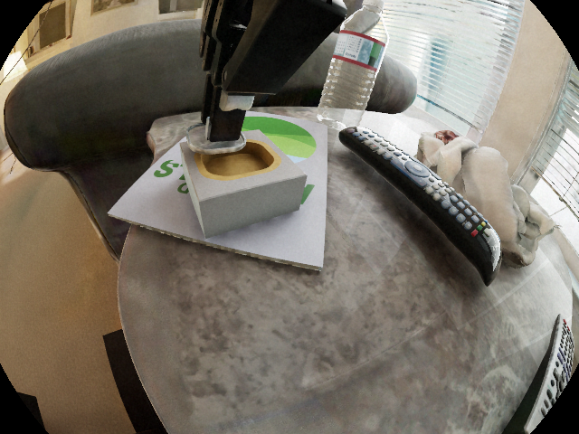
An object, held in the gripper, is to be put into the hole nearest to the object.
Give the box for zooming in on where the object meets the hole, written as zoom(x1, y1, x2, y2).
zoom(130, 70, 320, 260)
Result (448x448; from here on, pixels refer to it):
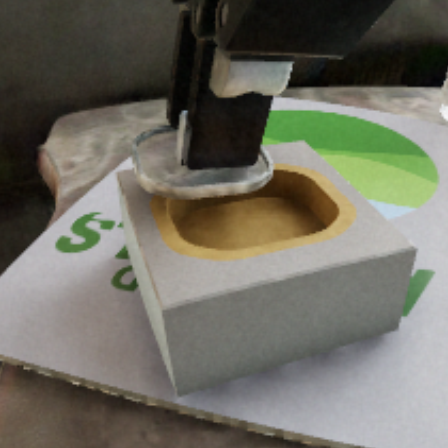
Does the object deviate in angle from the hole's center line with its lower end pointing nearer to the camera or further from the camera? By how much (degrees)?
8.3 deg further
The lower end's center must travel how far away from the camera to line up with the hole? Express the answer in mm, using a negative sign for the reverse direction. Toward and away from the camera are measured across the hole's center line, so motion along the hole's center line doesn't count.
-15
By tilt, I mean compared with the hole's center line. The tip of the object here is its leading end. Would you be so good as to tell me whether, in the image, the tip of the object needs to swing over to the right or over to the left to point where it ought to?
It needs to swing 8.4° over to the right.
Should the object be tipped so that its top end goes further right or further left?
left
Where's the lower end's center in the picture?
(200, 162)
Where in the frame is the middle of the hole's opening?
(251, 204)
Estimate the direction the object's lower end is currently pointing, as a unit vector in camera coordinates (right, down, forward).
[-0.32, 0.60, 0.74]
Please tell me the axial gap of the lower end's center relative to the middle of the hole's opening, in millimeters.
6
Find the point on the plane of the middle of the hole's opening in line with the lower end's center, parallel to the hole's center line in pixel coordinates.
(201, 181)
